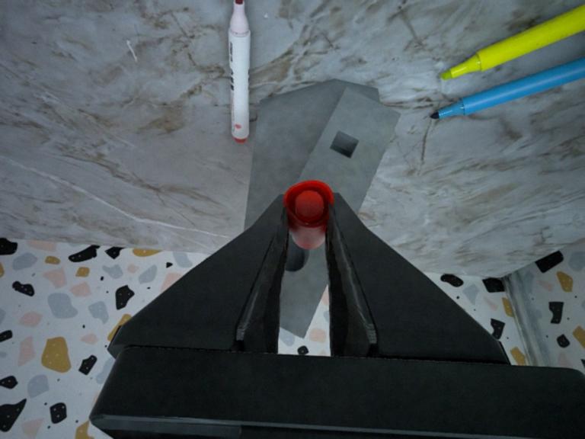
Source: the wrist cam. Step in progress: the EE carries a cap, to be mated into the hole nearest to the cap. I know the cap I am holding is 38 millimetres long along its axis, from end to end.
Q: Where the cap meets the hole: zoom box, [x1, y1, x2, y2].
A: [230, 170, 370, 310]
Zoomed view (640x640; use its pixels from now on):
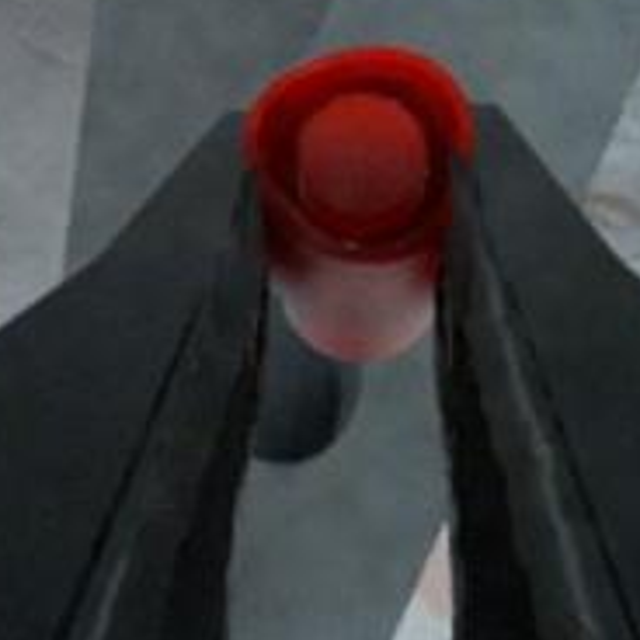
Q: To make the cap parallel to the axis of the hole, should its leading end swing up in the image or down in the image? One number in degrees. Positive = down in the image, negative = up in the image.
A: 0
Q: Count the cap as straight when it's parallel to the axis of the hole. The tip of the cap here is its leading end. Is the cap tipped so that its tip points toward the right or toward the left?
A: Its tip points toward the right.
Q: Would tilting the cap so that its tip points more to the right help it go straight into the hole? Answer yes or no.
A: no
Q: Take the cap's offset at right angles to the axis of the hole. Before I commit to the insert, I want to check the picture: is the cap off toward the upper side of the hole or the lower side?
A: It's off toward the upper side in the picture.
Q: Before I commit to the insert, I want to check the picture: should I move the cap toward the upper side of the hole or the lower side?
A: Move it toward the lower side in the picture.
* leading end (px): [360, 285]
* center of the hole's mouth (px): [279, 376]
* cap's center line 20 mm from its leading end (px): [360, 222]
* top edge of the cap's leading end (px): [358, 209]
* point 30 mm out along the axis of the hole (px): [315, 318]
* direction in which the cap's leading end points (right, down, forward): [0.05, 0.31, 0.95]
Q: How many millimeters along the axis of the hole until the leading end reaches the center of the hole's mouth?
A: Hard to tell when looking along the axis: probably 26 to 45 mm. A look from the side would settle it.
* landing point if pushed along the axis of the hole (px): [305, 364]
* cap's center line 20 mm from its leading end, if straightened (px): [402, 224]
